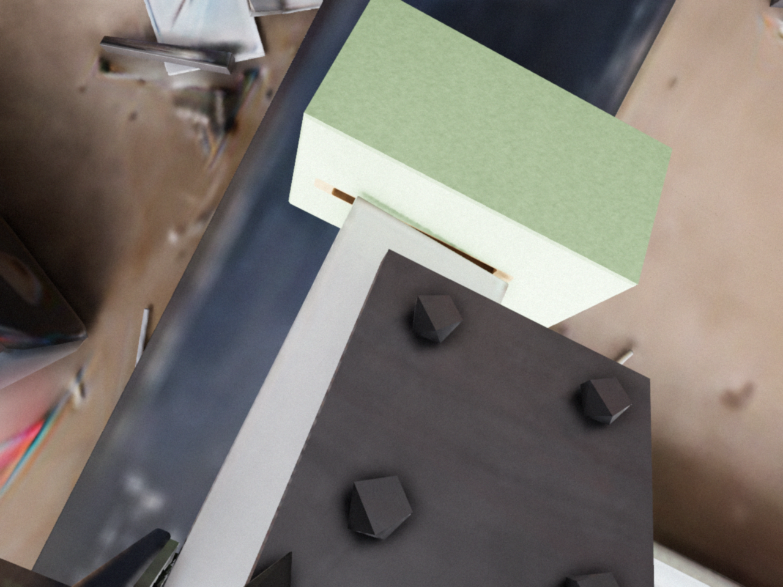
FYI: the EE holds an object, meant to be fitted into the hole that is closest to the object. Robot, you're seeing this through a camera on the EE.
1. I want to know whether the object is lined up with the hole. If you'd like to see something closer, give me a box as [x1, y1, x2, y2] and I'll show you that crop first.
[240, 80, 610, 450]
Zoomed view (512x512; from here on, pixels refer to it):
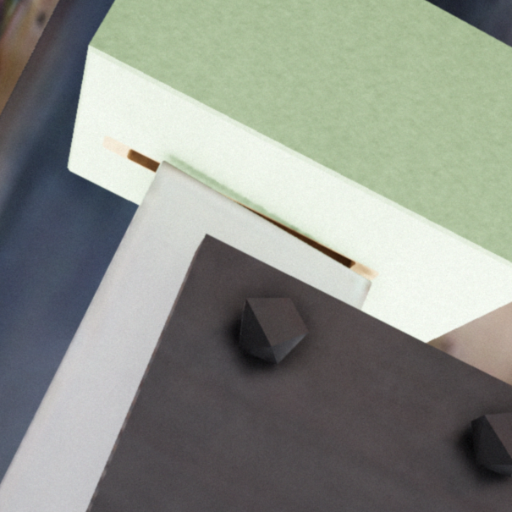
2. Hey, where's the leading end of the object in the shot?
(271, 219)
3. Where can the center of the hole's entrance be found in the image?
(242, 210)
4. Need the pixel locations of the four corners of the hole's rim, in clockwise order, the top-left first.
(129, 148), (357, 262), (348, 269), (126, 157)
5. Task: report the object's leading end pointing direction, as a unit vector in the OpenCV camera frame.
[0.40, -0.89, 0.23]
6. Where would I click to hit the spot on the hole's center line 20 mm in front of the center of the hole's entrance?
(196, 313)
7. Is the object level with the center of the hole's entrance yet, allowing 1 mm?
yes
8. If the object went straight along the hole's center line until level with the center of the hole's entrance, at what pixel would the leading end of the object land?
(272, 215)
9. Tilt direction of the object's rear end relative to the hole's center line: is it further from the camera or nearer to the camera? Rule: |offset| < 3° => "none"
further
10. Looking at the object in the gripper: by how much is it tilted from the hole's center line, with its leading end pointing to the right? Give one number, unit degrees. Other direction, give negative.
0
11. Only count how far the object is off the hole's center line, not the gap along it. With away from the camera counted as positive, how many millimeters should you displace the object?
2.4 mm
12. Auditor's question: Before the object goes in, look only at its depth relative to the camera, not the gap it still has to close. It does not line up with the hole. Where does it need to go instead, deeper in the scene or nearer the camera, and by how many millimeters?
Deeper in the scene, 2.4 mm
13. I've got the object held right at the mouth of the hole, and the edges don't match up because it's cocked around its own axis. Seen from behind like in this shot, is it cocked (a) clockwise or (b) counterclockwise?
a
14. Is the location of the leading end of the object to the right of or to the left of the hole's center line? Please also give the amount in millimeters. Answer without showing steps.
right, 5.0 mm
